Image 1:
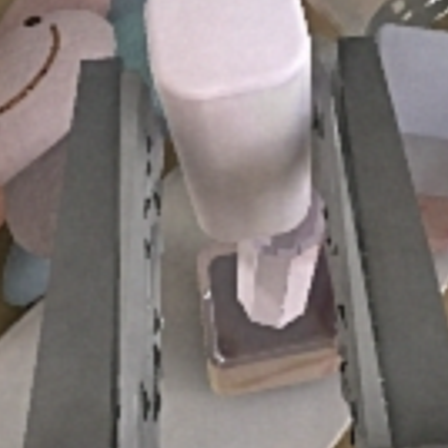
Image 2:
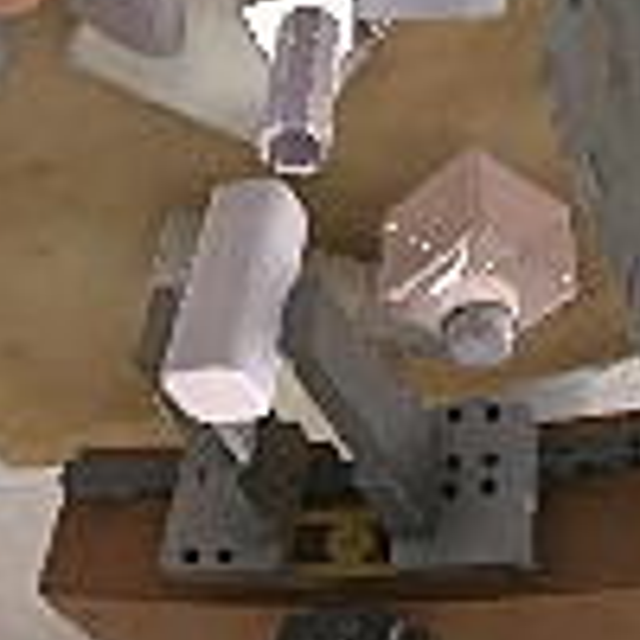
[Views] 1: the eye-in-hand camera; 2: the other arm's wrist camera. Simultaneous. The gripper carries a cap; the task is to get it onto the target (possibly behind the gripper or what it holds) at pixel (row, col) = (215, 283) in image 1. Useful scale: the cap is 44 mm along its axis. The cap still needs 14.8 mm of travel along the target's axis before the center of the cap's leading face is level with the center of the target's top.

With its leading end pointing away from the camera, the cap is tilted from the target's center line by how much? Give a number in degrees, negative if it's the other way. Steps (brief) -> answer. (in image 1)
If it were straight, the cap would be seen about 23° from end-on
It's seen about 22° from end-on
Its back end leans 23 - 22 = 1° towards the camera, so its leading end points away from the camera
So: 1
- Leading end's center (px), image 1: (250, 184)
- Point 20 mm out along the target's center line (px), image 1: (289, 162)
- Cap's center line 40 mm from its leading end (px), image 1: (228, 38)
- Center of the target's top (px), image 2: (293, 149)
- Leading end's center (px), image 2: (260, 208)
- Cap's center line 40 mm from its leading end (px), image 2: (218, 380)
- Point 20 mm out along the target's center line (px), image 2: (284, 221)
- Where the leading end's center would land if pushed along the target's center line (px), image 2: (268, 156)
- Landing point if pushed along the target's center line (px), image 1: (249, 221)
